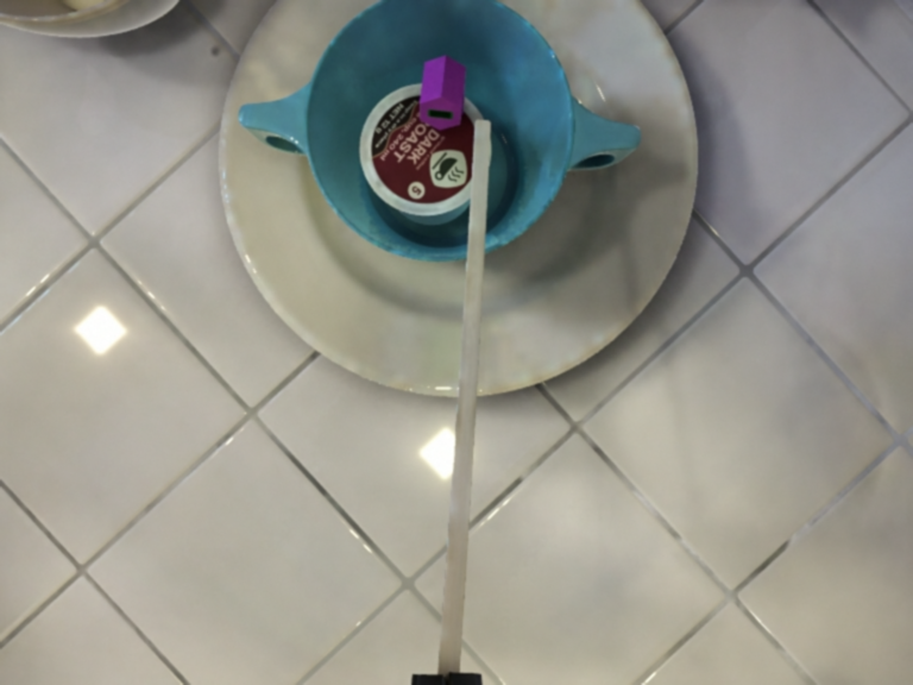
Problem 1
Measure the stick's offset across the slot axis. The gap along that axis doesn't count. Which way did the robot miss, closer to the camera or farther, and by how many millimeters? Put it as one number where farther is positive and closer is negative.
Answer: -4.7 mm
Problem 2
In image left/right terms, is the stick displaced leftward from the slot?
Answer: No
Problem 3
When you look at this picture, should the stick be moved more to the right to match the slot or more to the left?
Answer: left
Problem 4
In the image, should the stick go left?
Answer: Yes
